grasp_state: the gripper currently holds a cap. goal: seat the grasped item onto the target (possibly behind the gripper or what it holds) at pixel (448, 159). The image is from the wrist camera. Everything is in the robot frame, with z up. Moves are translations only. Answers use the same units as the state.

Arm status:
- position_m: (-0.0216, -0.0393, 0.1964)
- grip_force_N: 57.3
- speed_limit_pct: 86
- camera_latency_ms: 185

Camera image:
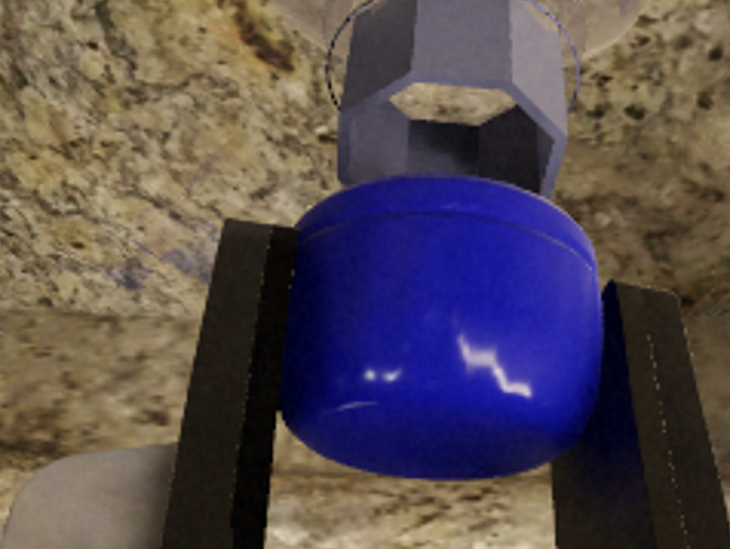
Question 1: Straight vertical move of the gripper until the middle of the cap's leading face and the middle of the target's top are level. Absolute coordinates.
(-0.0216, -0.0393, 0.1833)

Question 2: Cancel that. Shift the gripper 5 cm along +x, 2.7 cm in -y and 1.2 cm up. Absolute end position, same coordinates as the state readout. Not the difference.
(0.0284, -0.0663, 0.2084)
